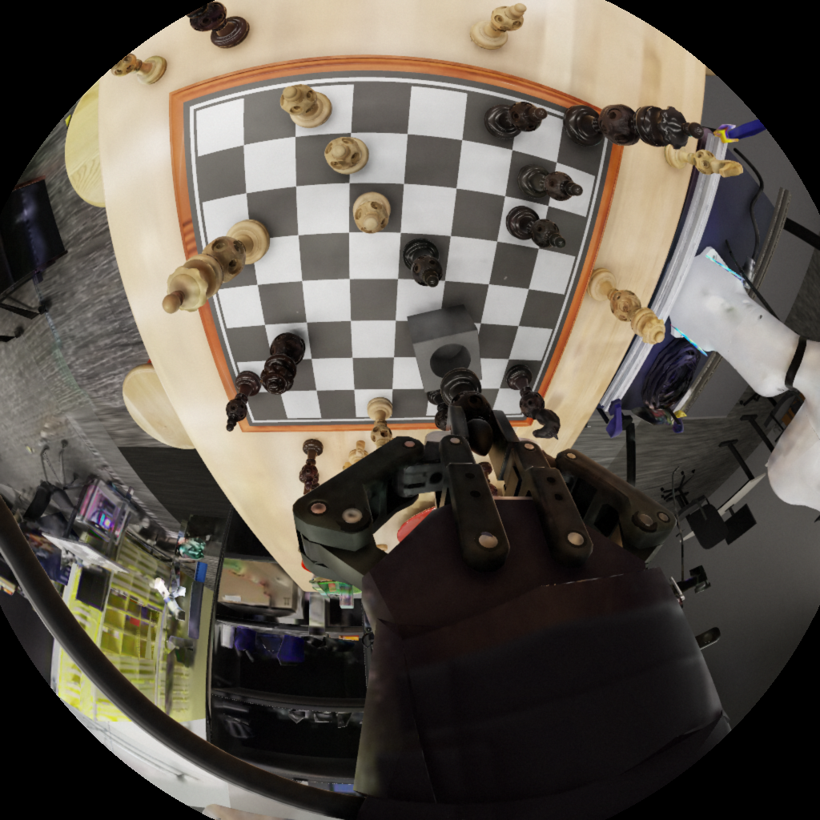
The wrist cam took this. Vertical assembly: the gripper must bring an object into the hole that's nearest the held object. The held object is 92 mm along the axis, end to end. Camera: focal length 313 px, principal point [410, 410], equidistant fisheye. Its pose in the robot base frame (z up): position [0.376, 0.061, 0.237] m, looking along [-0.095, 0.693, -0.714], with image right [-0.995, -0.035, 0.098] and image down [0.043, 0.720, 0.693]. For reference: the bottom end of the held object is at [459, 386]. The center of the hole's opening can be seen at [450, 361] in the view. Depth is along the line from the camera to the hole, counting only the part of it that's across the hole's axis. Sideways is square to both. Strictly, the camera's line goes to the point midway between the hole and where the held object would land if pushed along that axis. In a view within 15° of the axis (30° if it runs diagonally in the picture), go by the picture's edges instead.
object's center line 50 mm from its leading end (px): [470, 417]
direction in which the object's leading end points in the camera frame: [0.02, -0.42, 0.91]
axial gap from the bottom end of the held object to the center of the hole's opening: 32 mm
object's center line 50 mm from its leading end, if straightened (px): [476, 438]
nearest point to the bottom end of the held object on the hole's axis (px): [459, 387]
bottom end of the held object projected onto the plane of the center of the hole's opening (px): [451, 361]

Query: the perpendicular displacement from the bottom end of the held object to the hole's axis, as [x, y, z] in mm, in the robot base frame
[0.2, 0.5, 0.0]

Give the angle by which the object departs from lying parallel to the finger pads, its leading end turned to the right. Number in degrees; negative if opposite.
-2

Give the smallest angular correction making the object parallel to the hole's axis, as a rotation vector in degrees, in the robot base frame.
[-19, -7, 0]

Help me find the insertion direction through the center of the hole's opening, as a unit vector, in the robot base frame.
[0.00, 0.00, -1.00]

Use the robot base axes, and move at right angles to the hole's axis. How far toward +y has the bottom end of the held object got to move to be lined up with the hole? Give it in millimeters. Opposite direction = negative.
1

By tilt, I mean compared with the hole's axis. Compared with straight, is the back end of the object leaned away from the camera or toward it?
Toward the camera
